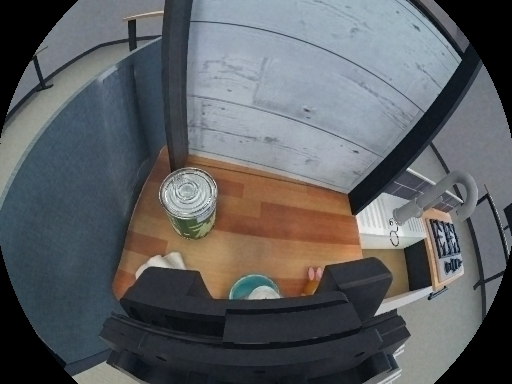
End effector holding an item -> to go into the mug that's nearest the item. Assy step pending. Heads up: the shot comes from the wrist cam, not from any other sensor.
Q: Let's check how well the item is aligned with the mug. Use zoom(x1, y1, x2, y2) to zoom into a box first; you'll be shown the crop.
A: zoom(190, 250, 310, 370)
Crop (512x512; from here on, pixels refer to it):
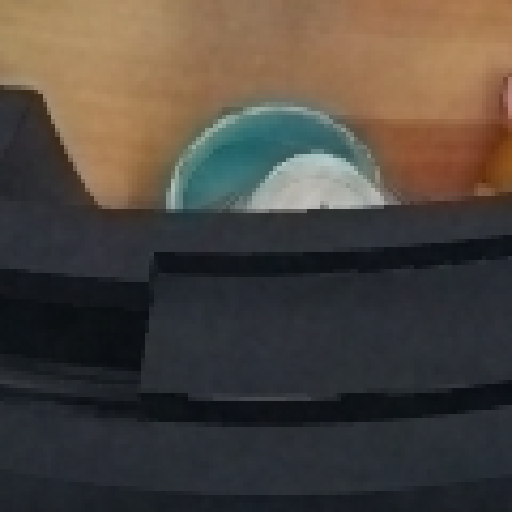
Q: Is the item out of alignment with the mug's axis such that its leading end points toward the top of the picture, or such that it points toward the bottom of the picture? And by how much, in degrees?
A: Can't tell exactly from this view: probably between 11 degrees up and 28 degrees down. I'd look again from closer, or from another side.
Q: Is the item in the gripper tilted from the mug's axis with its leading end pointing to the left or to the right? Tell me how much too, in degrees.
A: Hard to tell from this view: somewhere between 4 degrees right and 43 degrees right. A closer look or another angle would help.
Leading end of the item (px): [314, 206]
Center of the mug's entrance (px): [280, 210]
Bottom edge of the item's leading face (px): [315, 260]
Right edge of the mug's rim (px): [381, 207]
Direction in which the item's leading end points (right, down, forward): [0.04, 0.46, 0.89]
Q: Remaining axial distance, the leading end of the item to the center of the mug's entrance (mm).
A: Unclear from nearly end-on: about 0 to 22 mm. A look from the side would help.
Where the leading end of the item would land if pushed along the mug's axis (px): [309, 206]
